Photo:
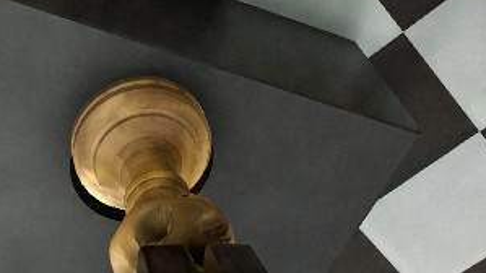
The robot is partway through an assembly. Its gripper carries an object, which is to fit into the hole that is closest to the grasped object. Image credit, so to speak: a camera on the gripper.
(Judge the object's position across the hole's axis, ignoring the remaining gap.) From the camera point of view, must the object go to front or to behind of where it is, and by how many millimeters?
To behind, 7 mm

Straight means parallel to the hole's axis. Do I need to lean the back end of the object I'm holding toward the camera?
No.
